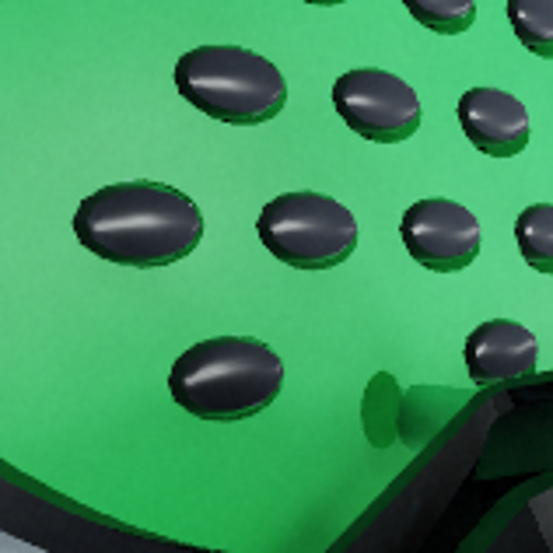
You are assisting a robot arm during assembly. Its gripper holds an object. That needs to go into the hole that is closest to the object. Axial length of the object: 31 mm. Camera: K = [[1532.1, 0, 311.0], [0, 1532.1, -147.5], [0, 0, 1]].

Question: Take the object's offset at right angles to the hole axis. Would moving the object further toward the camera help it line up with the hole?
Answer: Yes

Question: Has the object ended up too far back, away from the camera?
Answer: Yes

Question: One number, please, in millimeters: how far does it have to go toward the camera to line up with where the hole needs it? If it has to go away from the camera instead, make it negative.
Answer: +2 mm
